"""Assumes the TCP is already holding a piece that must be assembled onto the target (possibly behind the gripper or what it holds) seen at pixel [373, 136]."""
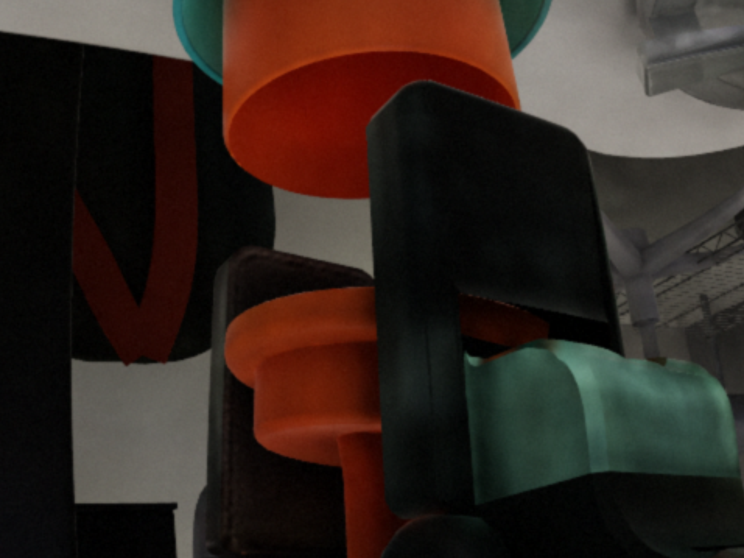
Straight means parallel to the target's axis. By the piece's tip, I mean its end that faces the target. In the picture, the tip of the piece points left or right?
right
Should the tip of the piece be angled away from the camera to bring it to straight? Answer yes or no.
no
